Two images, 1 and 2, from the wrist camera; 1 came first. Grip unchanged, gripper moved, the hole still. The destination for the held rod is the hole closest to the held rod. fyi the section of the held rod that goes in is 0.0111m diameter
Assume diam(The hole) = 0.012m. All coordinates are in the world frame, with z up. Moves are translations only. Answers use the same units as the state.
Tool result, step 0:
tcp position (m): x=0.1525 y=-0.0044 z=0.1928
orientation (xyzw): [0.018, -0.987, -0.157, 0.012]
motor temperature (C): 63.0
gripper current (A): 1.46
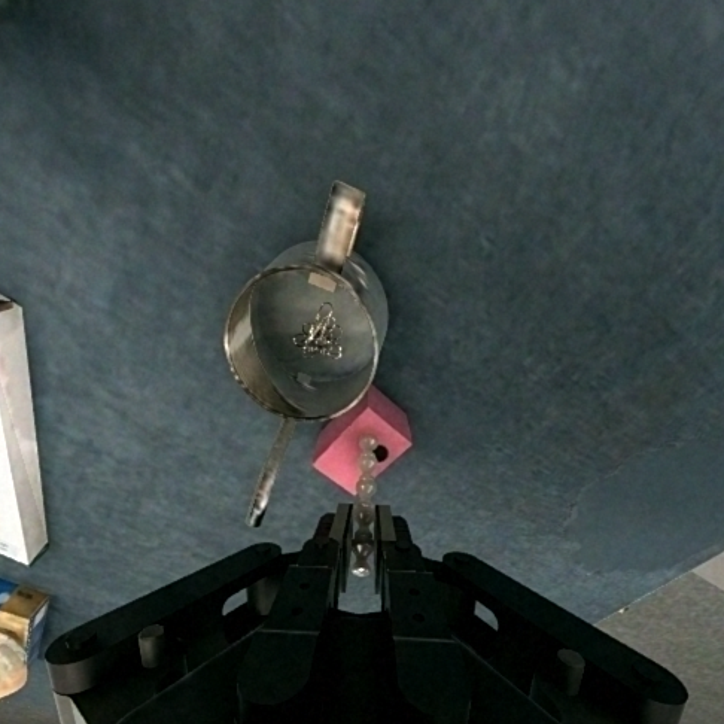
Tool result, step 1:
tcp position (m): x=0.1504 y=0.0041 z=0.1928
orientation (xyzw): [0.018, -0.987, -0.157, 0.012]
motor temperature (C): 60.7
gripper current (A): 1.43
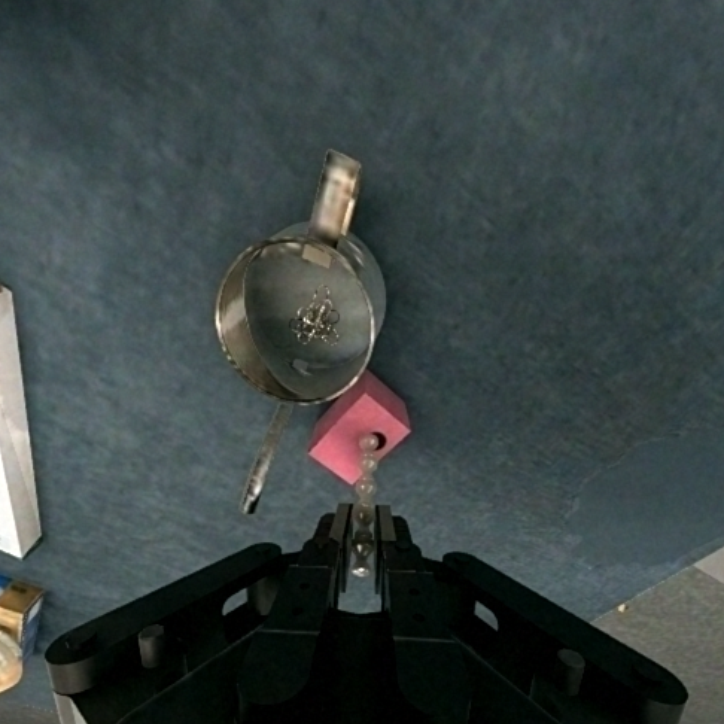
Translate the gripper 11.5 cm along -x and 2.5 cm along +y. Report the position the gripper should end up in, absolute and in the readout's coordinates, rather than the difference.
x=0.0354 y=0.0291 z=0.1928
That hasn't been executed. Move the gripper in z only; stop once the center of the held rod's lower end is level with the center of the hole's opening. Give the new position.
x=0.1504 y=0.0041 z=0.1908
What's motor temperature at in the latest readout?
60.7 C
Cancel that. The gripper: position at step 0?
x=0.1525 y=-0.0044 z=0.1928
